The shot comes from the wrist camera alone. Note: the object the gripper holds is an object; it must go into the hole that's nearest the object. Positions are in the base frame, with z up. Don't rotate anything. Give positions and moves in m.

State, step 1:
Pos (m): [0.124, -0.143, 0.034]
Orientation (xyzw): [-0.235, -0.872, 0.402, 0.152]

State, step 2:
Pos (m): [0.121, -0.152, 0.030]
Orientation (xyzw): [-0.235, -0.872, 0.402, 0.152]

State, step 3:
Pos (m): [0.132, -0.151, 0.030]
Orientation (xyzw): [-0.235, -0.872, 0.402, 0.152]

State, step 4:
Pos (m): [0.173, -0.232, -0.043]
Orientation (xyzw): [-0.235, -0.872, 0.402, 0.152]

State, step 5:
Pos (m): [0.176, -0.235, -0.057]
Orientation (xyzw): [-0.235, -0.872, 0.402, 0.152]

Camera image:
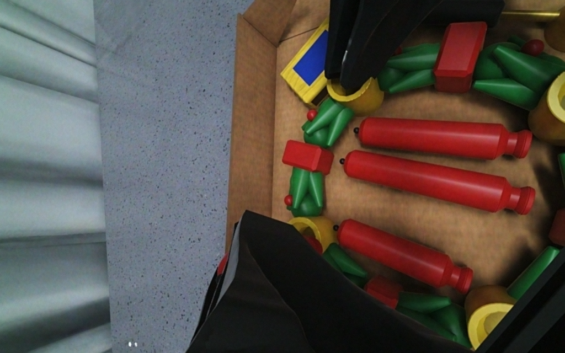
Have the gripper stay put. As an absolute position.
[0.176, -0.235, -0.057]
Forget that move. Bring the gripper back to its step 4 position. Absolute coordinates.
[0.173, -0.232, -0.043]
